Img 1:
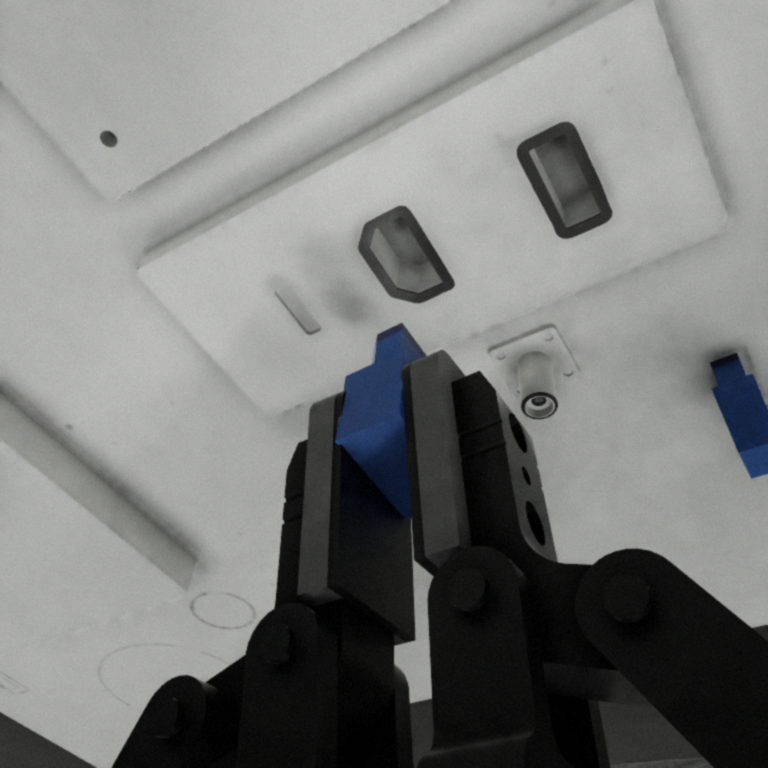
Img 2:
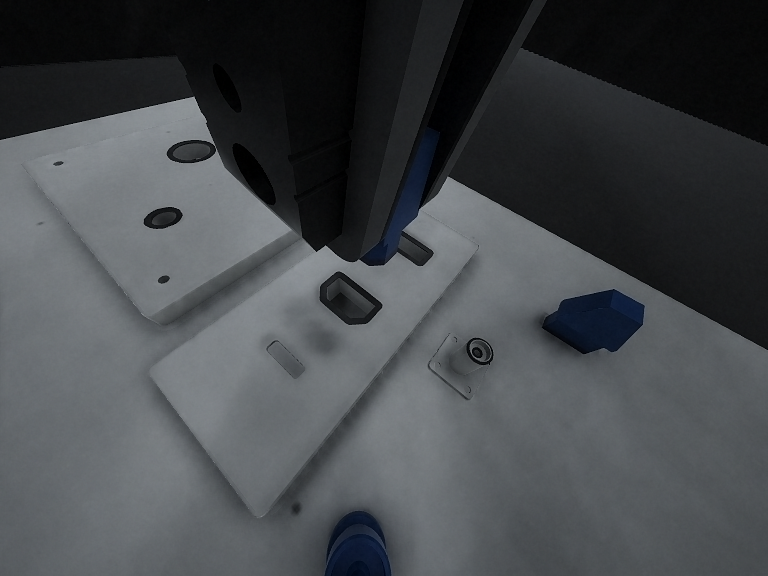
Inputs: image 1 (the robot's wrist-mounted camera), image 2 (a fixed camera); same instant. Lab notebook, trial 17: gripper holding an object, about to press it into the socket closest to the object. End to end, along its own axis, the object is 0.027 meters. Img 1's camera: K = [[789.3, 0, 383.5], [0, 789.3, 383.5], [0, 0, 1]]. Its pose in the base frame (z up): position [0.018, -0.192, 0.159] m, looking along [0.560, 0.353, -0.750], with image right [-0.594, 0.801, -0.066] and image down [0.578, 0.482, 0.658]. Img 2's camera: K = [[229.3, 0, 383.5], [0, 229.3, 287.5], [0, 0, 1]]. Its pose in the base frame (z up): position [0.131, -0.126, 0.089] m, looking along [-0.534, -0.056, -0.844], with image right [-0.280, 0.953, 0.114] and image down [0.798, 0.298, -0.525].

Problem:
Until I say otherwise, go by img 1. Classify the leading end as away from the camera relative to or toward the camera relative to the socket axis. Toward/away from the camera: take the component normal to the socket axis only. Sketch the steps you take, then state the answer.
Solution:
Img 1: leading end at (409, 364), socket at (403, 260)
Img 2: leading end at (358, 243), socket at (347, 299)
Let g be the gap along the axis, d the offset away from img 1's camera, and s the offset to the right in img 1
s ≈ 2.8 mm
In img 1 it looks 18.9 mm out along the axis: 0.54 g + 0.84 d - 0.01 s = 18.9
In img 2 it looks 13.6 mm out along the axis: 0.48 g - 0.86 d + 0.17 s = 13.6
Solving: g = 31.5 mm, d = 2.3 mm
Answer: Away
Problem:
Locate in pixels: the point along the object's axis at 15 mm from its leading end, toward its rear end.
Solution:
(405, 419)
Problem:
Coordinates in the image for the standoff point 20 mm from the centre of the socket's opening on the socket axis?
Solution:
(398, 315)
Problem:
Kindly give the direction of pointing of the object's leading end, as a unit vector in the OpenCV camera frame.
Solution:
[0.06, -0.65, 0.76]
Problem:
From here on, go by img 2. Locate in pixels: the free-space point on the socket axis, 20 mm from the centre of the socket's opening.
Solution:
(346, 265)
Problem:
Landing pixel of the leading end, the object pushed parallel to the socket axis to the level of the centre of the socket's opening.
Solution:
(356, 303)
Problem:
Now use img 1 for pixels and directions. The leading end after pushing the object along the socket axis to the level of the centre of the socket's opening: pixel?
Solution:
(415, 270)
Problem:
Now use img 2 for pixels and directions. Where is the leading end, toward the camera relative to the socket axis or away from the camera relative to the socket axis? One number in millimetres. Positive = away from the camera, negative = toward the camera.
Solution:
-1.7
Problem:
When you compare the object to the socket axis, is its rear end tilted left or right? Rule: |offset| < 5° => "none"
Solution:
none
